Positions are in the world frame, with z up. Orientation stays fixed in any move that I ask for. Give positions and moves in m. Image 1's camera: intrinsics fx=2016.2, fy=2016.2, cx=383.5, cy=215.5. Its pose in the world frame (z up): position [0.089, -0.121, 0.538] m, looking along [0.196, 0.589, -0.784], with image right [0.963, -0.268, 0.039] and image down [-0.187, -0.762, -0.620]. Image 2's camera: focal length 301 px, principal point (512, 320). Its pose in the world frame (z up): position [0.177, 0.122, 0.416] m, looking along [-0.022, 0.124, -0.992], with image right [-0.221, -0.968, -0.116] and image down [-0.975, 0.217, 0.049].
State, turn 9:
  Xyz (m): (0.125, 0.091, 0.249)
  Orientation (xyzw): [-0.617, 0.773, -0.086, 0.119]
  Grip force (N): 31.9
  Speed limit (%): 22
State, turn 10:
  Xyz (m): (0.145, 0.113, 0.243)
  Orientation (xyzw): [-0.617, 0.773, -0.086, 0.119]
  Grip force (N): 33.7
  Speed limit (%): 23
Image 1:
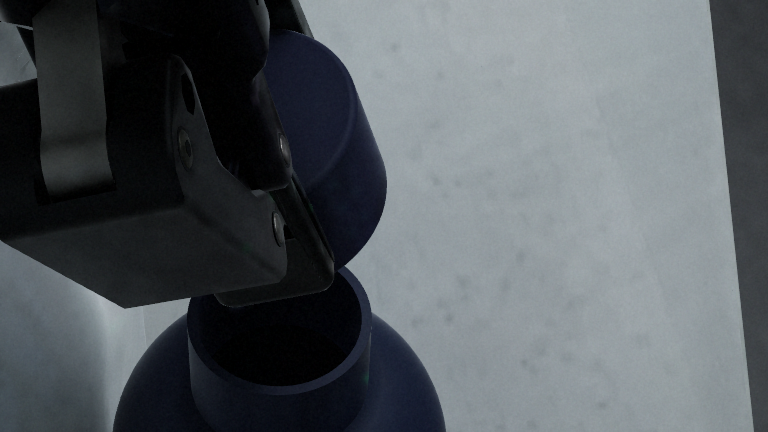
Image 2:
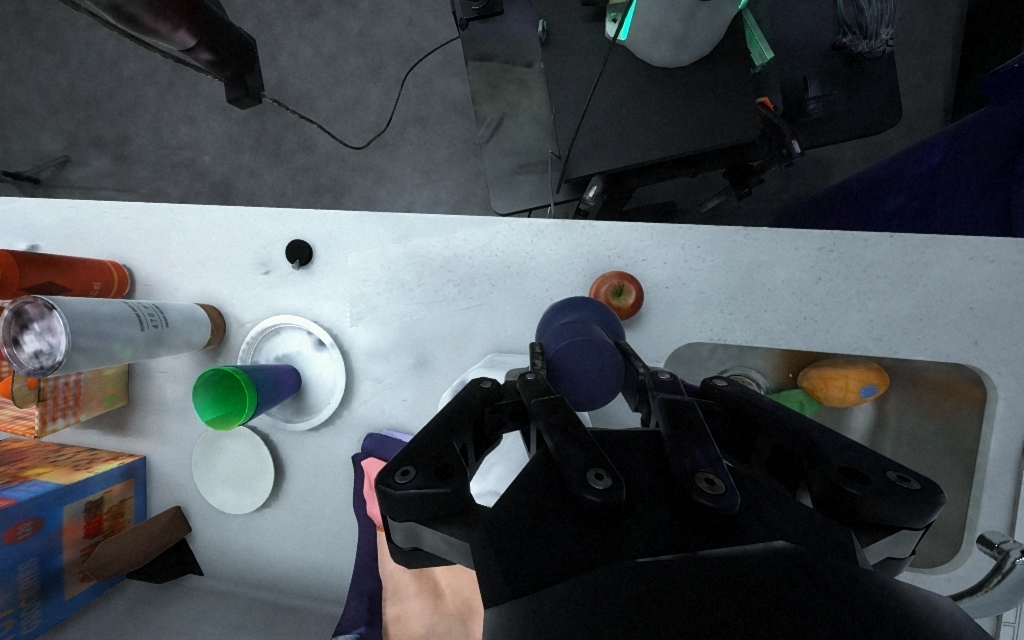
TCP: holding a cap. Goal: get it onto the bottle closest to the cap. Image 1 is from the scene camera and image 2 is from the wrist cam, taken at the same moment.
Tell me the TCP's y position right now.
0.113
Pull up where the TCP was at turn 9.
(0.125, 0.091, 0.249)
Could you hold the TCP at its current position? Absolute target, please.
(0.145, 0.113, 0.243)
